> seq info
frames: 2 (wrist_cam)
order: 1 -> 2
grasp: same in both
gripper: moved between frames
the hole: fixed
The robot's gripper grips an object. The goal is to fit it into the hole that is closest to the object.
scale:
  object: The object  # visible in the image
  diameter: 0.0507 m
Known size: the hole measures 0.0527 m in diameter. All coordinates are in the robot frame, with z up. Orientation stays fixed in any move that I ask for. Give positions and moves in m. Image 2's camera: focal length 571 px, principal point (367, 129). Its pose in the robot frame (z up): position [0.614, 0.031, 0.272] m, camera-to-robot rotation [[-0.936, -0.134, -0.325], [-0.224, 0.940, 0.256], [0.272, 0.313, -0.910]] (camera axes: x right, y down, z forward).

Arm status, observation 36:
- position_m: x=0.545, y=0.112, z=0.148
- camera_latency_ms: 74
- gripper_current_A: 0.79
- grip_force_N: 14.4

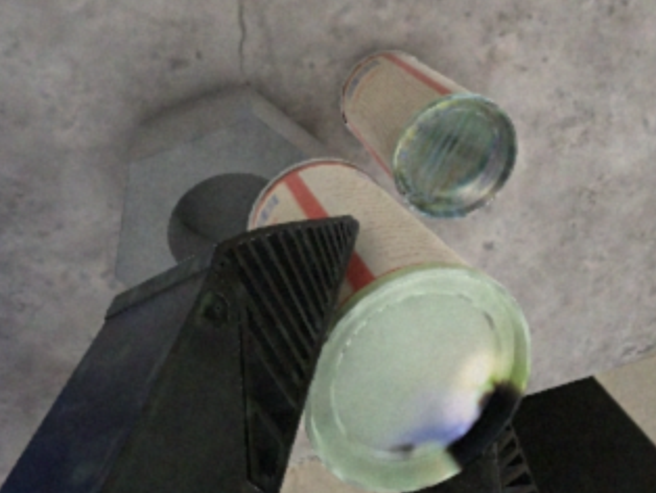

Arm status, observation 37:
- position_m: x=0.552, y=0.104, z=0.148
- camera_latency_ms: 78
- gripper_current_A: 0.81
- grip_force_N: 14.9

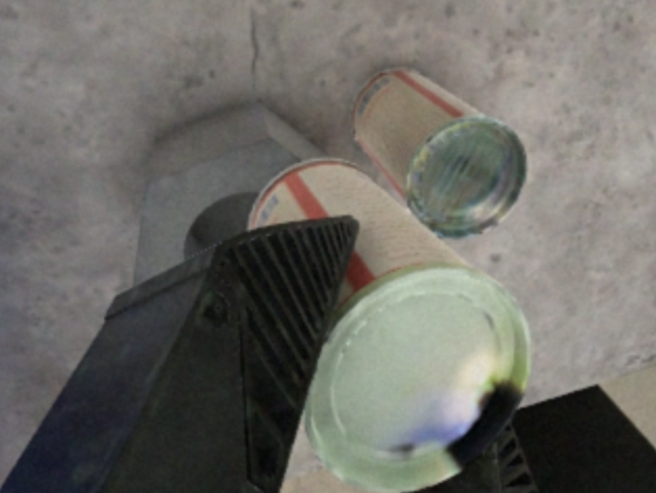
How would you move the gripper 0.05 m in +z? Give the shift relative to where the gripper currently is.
x=0.000, y=0.000, z=0.050

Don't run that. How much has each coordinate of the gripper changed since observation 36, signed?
x=0.007, y=-0.008, z=0.000

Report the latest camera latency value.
78 ms

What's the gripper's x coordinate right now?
0.552 m
